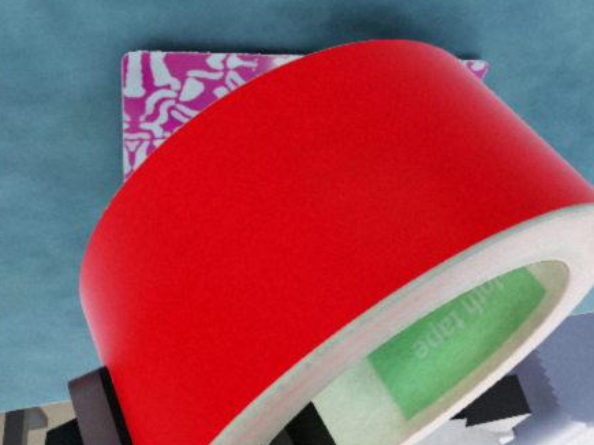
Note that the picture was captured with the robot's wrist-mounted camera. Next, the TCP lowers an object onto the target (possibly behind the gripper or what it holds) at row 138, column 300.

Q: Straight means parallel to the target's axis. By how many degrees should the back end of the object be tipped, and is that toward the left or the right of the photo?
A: 18.0°, toward the left.
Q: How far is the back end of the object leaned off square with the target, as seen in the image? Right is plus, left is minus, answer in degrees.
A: 18.0°
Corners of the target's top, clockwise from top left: (120, 53), (491, 61), (416, 192), (125, 207)
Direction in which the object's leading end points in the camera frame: [-0.50, -0.65, 0.56]
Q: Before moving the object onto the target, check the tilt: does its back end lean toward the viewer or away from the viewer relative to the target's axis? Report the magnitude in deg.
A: Toward, 0.8°
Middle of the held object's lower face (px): (304, 218)
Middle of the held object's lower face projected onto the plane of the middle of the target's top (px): (286, 134)
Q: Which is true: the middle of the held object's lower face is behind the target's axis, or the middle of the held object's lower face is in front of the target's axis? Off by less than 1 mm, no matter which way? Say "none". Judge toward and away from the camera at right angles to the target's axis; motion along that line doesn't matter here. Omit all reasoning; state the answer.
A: In front
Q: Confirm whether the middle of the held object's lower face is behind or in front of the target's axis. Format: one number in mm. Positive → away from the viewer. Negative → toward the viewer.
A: -2.8
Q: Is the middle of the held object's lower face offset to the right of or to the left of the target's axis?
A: Left
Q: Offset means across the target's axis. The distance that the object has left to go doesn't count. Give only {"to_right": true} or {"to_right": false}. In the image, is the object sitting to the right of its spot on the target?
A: {"to_right": false}
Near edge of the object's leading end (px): (266, 69)
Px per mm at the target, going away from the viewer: 2.3
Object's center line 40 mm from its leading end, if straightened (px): (343, 394)
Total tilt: 18.0°
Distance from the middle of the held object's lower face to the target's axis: 4.4 mm
